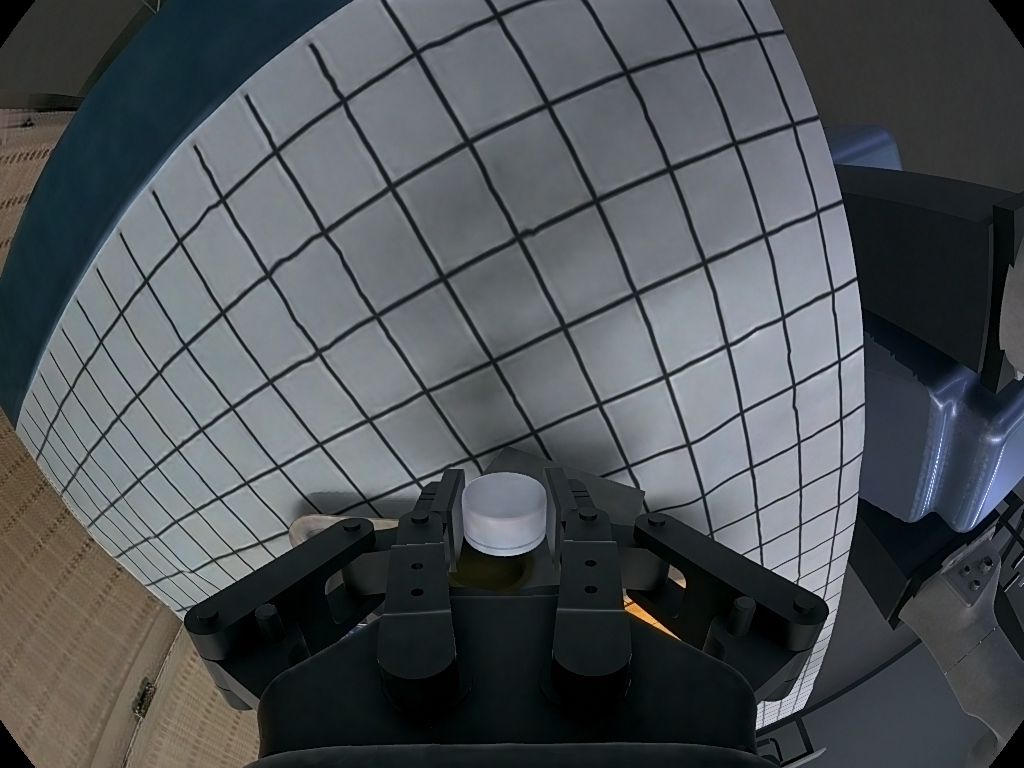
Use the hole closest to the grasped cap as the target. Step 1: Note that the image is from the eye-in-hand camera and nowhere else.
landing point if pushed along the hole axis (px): x=501, y=555
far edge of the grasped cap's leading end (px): x=507, y=505

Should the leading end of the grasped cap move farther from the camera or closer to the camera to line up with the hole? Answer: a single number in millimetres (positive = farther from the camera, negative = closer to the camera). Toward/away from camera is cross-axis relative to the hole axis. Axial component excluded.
-2.1
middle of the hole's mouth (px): x=485, y=557
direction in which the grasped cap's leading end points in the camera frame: [0.01, 0.95, 0.32]

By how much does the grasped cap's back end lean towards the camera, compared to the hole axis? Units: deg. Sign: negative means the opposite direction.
-8

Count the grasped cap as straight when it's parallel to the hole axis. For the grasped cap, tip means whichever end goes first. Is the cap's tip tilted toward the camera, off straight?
Yes.
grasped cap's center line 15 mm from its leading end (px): x=504, y=496
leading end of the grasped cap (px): x=504, y=529
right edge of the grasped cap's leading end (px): x=546, y=529
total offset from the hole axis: 6.5 mm
